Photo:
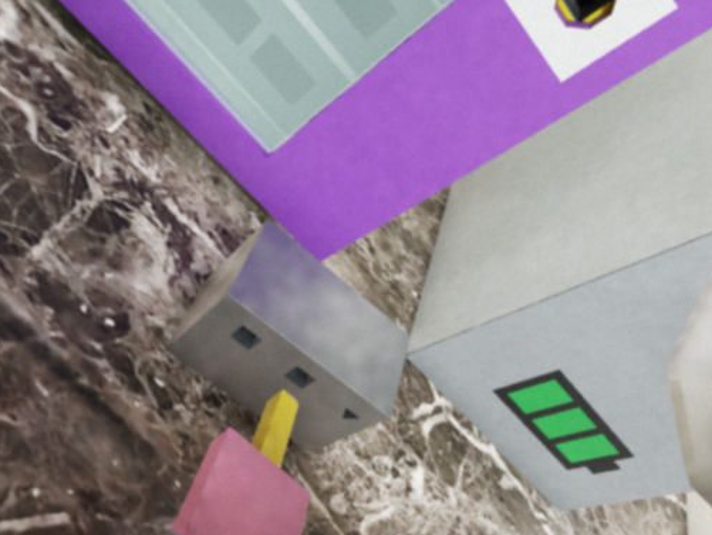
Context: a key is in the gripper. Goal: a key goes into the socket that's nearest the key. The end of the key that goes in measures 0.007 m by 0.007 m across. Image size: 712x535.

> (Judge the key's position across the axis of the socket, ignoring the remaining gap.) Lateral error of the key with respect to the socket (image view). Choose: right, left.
Left
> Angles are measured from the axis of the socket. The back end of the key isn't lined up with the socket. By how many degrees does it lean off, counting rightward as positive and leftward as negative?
+2.1°
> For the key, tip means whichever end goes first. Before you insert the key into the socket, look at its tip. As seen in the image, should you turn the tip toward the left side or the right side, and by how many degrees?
The right side, 2.1 degrees
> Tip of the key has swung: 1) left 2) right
1
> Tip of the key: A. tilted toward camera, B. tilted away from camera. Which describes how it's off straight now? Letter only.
B
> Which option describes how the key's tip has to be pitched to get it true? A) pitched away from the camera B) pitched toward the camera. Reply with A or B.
B
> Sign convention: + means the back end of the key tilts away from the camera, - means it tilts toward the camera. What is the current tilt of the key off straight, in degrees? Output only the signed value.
-18.8
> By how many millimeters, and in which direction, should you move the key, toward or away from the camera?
5.3 mm away from the camera
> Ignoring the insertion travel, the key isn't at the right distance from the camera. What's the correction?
Move it farther from the camera.
